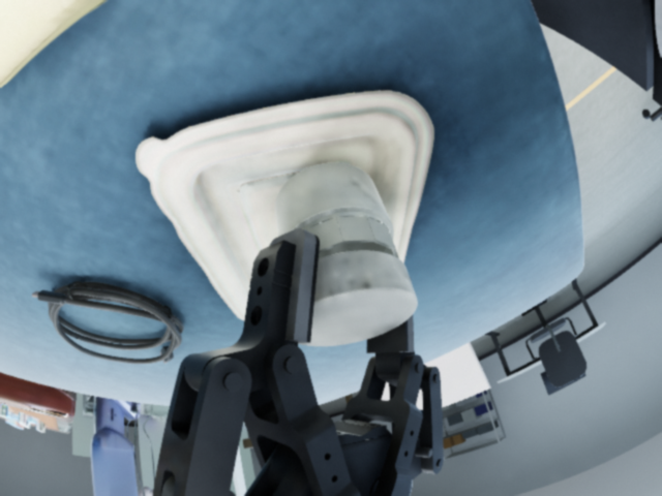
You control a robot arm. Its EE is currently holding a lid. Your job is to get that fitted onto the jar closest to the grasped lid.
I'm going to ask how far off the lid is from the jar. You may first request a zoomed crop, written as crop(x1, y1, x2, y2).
crop(240, 170, 440, 370)
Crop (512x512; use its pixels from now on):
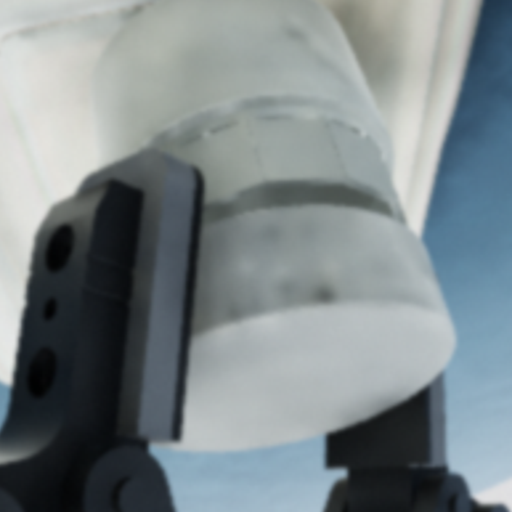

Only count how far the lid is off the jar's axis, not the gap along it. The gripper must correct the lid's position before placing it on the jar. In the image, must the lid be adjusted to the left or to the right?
To the right

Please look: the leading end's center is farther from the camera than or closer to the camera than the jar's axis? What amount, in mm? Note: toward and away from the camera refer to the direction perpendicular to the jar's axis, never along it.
0 mm

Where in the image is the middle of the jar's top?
(272, 269)

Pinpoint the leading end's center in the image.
(265, 301)

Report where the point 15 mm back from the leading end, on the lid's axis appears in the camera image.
(284, 387)

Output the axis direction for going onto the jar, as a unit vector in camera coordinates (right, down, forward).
[-0.21, -0.79, 0.58]

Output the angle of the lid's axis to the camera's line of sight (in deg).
63 degrees

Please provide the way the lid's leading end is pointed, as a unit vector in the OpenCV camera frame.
[-0.18, -0.80, 0.57]

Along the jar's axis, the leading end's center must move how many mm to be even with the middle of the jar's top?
5 mm

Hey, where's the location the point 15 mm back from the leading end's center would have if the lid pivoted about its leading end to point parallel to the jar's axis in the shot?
(287, 386)

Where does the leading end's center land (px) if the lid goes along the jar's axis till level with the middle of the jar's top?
(257, 274)
